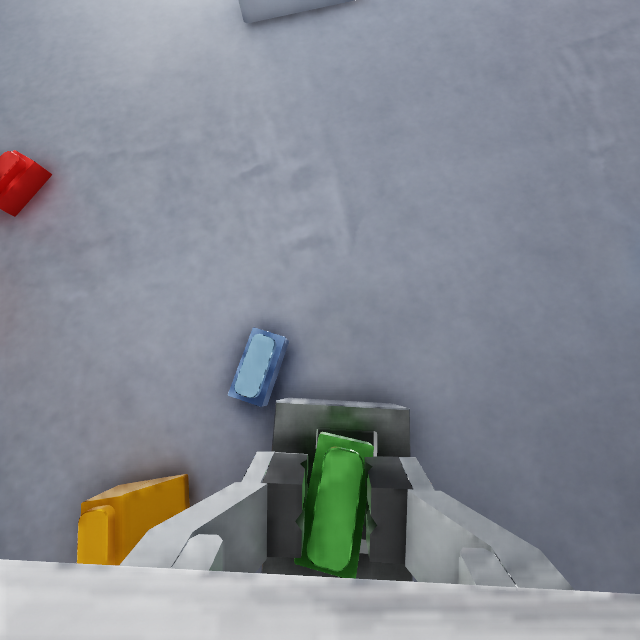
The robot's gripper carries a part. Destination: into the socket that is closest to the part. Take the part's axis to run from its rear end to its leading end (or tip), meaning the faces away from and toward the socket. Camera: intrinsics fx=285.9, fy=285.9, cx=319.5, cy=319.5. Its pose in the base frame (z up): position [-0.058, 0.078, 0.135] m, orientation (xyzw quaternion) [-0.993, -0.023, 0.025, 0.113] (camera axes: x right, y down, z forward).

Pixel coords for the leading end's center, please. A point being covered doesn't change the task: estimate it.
(335, 492)
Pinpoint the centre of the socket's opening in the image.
(345, 488)
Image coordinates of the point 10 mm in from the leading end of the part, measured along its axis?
(336, 501)
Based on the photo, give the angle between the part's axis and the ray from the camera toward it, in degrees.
12.0
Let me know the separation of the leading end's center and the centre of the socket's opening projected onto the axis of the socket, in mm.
8.8
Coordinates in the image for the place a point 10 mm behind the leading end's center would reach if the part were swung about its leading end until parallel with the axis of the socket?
(336, 506)
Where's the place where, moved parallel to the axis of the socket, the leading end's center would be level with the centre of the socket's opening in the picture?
(335, 483)
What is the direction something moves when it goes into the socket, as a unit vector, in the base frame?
[0.00, 0.00, -1.00]
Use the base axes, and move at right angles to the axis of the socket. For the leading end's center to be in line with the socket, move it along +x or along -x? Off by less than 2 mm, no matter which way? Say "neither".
+x
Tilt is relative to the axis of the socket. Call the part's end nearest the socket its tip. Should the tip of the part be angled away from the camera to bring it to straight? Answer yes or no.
no
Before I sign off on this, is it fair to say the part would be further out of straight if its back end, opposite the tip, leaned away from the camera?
No
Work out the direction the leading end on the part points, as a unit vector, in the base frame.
[0.00, -0.10, -0.99]
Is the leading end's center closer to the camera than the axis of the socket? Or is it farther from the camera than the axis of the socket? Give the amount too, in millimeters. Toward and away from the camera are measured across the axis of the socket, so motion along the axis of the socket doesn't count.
1.6 mm closer
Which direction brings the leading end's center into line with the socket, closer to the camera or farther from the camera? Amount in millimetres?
1.6 mm farther
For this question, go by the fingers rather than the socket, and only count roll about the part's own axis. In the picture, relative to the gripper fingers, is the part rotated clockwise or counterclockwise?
It's rotated clockwise.
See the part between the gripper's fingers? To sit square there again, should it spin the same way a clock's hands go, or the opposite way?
It should spin the opposite way to a clock's hands, by 10.3°.
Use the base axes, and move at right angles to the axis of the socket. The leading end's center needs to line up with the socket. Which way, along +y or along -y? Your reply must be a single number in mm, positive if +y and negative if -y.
-1.3
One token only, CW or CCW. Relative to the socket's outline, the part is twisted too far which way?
CW
